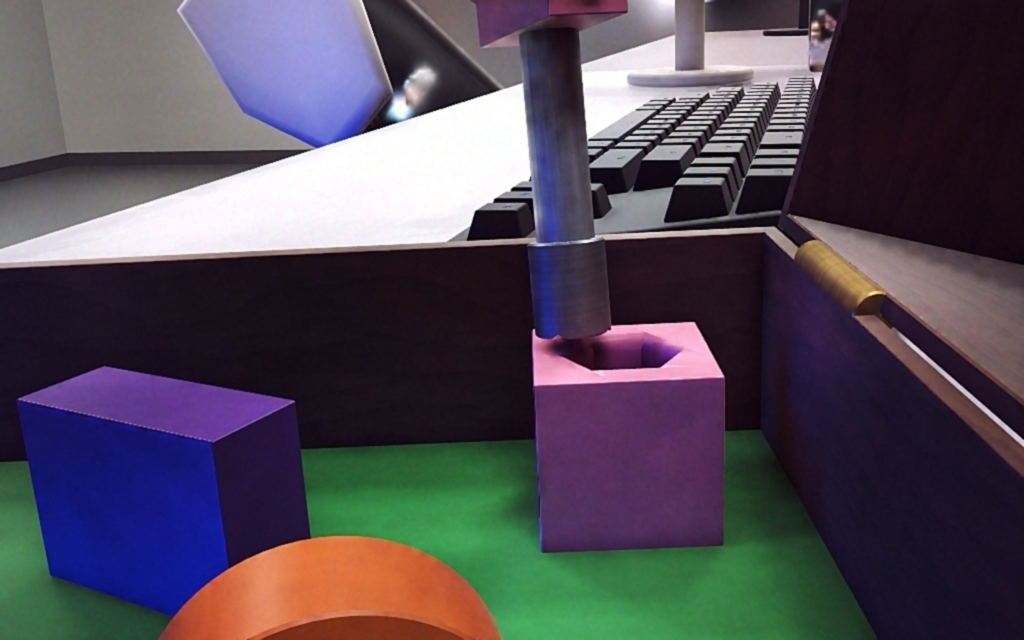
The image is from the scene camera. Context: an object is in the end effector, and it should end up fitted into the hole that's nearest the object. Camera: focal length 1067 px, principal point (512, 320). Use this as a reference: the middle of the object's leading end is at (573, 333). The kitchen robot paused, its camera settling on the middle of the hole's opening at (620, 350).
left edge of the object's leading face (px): (535, 336)
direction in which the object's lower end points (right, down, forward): [0.09, 0.99, 0.14]
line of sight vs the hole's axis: 72 degrees
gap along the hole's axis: 2.1 mm
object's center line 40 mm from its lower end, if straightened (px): (563, 58)
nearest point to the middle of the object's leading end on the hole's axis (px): (620, 337)
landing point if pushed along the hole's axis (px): (574, 346)
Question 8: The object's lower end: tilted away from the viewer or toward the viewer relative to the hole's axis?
toward
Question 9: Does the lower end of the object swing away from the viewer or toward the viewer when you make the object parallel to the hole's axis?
away
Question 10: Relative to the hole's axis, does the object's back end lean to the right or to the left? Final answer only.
left
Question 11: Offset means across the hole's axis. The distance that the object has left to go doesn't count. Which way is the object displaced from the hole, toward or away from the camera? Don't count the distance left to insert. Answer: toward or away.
away
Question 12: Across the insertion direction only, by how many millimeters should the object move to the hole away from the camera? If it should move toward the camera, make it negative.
-2.7 mm
